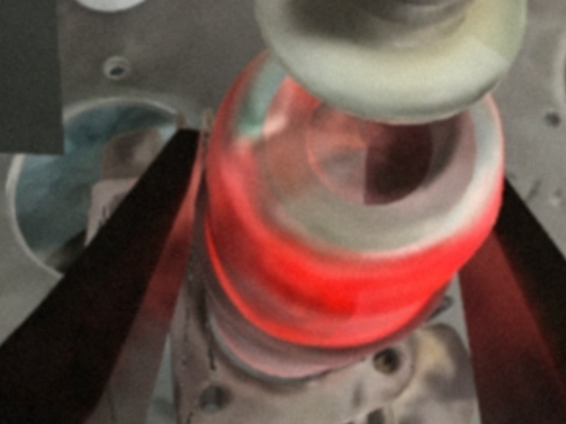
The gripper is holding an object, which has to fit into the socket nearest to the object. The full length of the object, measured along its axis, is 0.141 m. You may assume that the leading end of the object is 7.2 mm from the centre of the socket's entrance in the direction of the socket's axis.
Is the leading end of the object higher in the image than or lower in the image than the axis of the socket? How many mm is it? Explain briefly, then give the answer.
Leading end at (292, 291), socket at (289, 297)
Gap along the axis ≈ 7.2 mm
Pushed straight in, it lands at (290, 296)
Its miss has a component of 0.5 px toward the top of the picture
Scale that way ≈ 3.44 px/mm
Offset = 0.5 / 3.44 = 0.1 mm
Final answer: 0.1 mm higher
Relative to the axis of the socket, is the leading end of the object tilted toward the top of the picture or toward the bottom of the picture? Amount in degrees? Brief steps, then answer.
Leading end at (292, 291)
50 mm back along its center line: (308, 261)
If it were straight, that would be at (313, 247)
The difference has a component of 14.5 px toward the bottom of the picture
At about 4.34 px/mm, that's 14.5 / 4.34 = 3.3 mm
Its upper end leans asin(3.3 / 50) = 4° that way, so its leading end points toward the top of the picture
Final answer: 4 degrees up
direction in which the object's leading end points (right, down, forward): [-0.13, 0.38, 0.92]
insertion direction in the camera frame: [-0.16, 0.44, 0.88]
